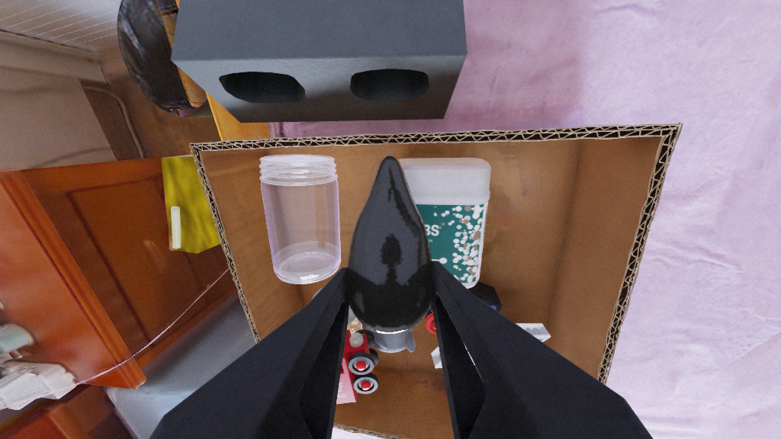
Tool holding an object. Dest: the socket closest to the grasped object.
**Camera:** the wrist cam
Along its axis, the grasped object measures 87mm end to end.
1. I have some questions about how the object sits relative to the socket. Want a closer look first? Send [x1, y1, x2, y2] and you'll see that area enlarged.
[220, 0, 640, 420]
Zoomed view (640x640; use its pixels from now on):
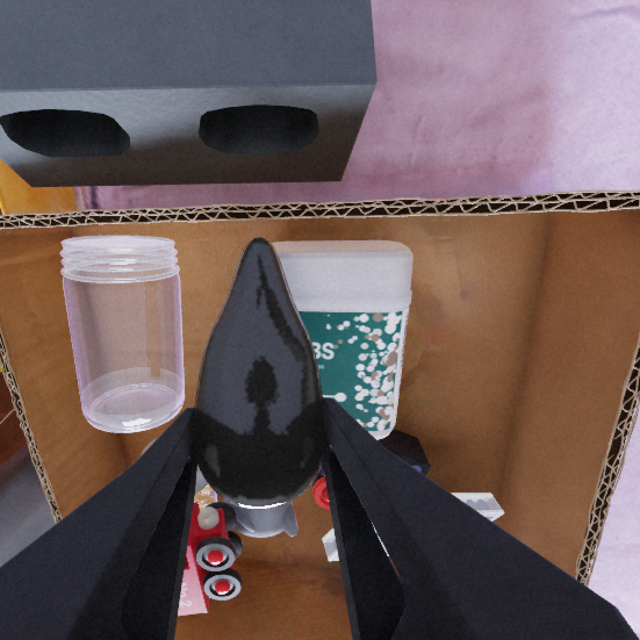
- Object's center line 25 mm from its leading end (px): (259, 312)
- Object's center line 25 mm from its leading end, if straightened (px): (260, 311)
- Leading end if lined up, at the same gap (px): (260, 233)
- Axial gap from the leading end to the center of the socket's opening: 37.2 mm
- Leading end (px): (259, 238)
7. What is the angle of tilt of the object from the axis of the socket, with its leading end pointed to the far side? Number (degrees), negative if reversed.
-4.2
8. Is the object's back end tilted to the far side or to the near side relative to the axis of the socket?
Far side
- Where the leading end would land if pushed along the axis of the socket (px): (258, 138)
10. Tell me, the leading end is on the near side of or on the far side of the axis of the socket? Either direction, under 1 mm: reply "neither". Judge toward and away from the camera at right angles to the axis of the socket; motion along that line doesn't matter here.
Far side
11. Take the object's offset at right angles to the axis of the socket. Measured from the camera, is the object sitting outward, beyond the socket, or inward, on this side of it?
Outward
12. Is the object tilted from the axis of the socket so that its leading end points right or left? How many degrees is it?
1.0° right
